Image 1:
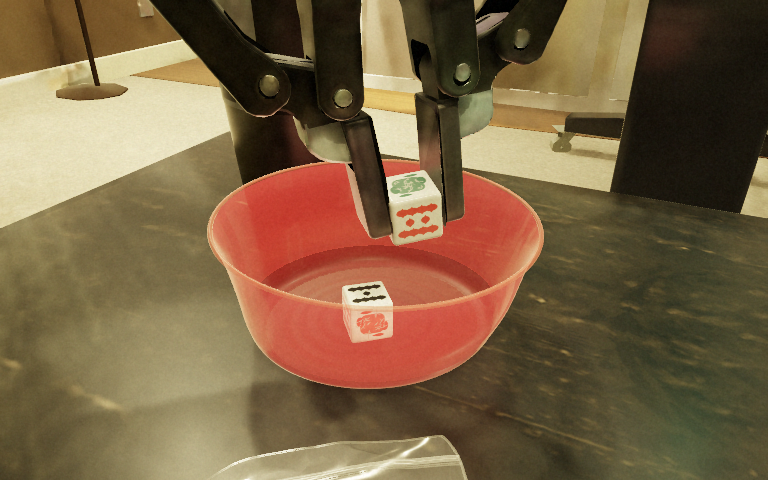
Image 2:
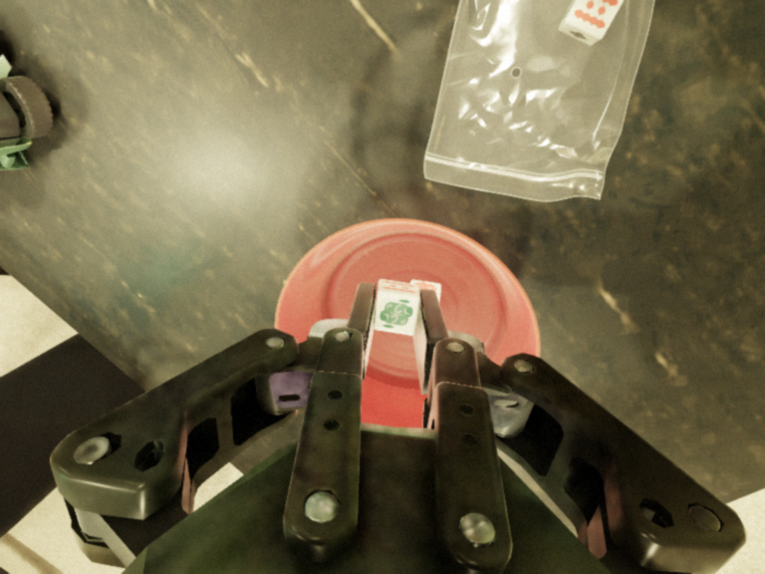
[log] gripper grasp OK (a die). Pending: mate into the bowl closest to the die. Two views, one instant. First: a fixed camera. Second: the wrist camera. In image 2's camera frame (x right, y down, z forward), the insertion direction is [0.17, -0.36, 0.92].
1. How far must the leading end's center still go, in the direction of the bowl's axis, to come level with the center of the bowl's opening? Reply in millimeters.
8 mm
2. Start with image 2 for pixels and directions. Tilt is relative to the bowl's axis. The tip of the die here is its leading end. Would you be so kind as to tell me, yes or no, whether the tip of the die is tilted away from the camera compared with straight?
Yes
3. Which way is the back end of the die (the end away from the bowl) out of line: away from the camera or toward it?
Toward it
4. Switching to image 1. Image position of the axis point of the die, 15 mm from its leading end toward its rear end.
[408, 188]
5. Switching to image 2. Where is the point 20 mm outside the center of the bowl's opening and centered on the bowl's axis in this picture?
[393, 376]
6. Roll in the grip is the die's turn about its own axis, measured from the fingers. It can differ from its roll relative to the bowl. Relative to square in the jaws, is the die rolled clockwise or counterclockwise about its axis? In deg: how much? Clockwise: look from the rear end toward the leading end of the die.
Clockwise, 1°
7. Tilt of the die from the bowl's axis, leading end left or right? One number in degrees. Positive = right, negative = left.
-7
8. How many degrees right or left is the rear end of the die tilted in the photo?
7° right.
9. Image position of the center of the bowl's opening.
[399, 351]
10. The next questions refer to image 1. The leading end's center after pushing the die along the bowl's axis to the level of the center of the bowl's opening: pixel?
[410, 250]
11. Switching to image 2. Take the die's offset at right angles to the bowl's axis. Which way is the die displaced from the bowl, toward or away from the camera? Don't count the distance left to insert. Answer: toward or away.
toward
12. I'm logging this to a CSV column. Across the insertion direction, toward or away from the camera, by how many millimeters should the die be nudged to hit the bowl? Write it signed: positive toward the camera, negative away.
-27
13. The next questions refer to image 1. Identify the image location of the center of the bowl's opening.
[376, 214]
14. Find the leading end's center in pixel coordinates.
[411, 228]
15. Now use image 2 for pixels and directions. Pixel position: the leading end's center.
[396, 299]
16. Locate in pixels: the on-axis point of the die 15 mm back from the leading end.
[396, 312]
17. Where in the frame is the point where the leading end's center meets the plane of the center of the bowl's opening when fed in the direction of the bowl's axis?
[398, 292]
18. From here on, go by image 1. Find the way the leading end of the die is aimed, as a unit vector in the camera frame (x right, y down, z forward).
[0.09, 0.80, 0.59]
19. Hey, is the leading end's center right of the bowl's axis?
Yes
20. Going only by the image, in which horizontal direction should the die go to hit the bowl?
Leftward
